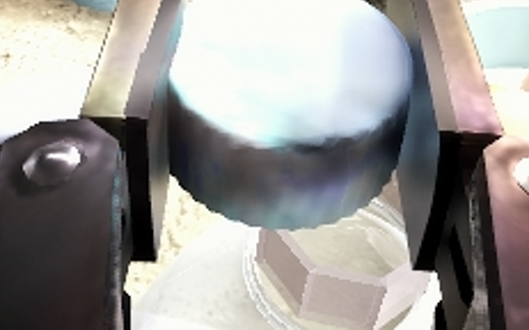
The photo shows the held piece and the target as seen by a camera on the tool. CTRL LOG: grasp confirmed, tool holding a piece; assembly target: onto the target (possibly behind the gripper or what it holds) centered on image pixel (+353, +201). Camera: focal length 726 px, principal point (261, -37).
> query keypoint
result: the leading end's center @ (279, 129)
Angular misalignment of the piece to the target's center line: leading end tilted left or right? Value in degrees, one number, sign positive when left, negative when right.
-3
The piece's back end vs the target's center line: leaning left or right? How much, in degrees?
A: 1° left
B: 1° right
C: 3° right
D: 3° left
D
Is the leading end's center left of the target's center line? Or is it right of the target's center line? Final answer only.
Left
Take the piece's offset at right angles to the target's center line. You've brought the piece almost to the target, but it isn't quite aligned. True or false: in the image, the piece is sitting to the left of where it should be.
True
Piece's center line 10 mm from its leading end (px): (283, 74)
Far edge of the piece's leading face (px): (301, 52)
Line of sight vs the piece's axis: 43°
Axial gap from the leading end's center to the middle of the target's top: 13 mm
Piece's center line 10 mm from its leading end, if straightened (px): (288, 74)
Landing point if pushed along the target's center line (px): (268, 190)
